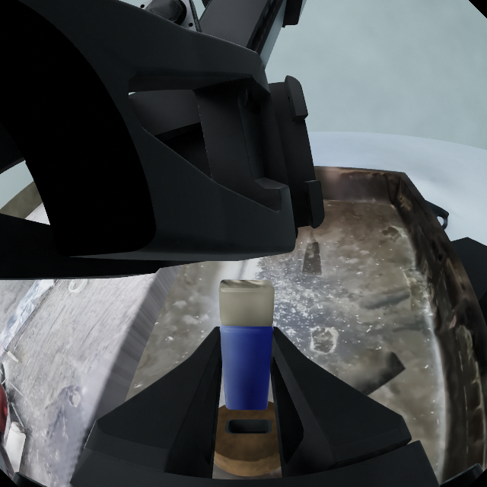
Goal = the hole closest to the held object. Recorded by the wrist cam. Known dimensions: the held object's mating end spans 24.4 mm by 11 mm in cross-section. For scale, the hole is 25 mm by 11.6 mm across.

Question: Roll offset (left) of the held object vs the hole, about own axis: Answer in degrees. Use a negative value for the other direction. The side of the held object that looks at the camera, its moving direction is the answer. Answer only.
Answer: -3
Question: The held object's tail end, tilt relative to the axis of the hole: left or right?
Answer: right
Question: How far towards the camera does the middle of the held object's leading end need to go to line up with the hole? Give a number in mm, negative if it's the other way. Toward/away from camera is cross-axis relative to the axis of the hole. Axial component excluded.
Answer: 3
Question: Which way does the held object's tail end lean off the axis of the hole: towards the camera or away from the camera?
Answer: towards
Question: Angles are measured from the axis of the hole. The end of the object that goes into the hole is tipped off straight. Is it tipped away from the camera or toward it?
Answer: away
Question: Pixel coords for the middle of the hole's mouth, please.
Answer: (248, 426)
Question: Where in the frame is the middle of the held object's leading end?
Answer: (246, 405)
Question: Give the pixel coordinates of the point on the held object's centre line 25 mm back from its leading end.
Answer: (247, 377)
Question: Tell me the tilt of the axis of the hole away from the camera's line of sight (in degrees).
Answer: 41
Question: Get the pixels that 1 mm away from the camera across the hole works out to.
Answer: 1.1
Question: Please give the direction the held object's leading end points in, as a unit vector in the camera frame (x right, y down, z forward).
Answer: [-0.01, 0.98, 0.20]
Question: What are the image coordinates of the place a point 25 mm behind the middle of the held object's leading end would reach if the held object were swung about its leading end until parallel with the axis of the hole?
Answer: (243, 372)
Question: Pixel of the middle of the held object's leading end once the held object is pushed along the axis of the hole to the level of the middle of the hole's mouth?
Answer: (248, 423)
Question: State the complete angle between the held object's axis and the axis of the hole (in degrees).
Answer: 10
